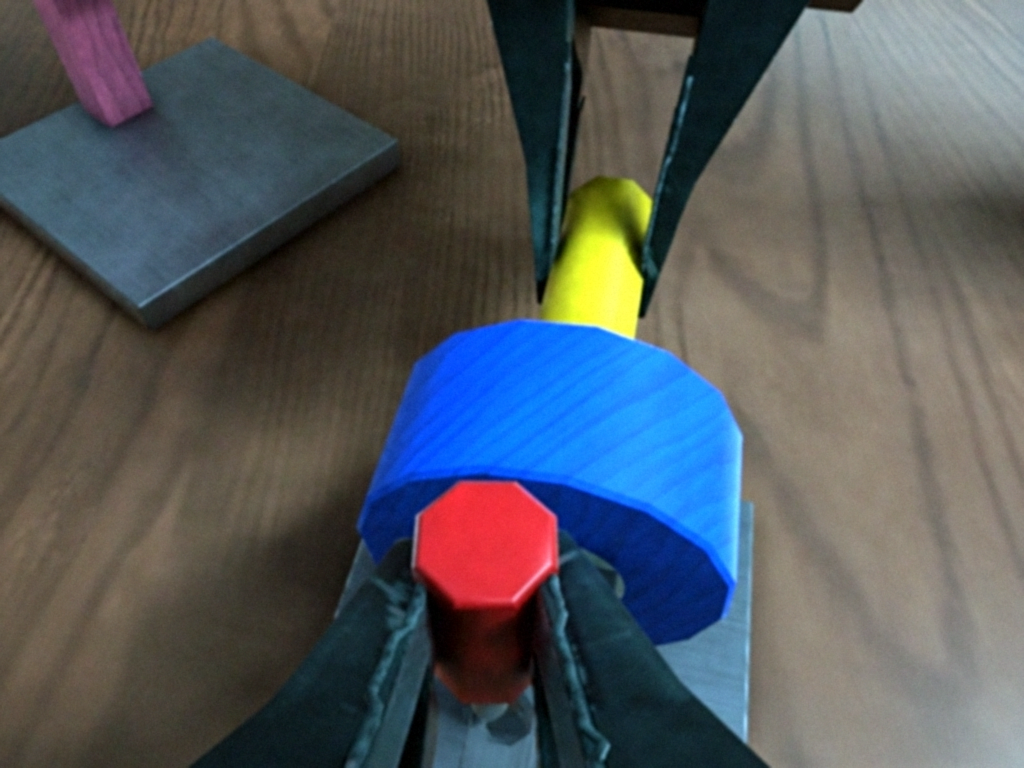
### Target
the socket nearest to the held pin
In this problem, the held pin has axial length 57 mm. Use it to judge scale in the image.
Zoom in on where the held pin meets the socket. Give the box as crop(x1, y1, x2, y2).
crop(440, 598, 610, 768)
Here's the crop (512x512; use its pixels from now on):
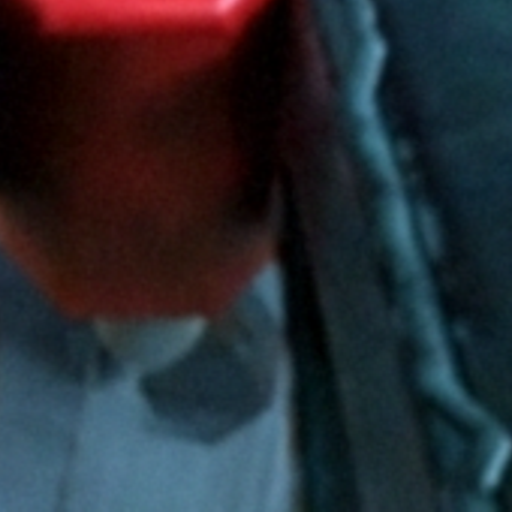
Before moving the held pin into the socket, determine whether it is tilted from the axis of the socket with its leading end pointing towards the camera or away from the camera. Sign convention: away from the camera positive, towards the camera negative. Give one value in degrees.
-2
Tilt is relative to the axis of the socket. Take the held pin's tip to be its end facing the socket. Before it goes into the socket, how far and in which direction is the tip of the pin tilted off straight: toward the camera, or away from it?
2° toward the camera
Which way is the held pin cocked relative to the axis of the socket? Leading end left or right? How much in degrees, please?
1° left
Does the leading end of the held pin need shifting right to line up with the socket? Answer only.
Yes
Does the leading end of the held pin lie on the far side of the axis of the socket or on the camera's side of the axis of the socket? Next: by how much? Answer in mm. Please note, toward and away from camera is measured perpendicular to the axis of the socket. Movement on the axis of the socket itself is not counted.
0.3 mm to the camera's side
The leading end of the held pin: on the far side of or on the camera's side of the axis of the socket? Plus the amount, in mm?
0.3 mm to the camera's side
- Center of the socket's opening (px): [196, 351]
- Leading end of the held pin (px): [149, 347]
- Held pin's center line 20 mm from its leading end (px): [146, 209]
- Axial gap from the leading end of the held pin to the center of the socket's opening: 2.1 mm
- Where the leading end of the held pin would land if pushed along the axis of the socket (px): [150, 359]
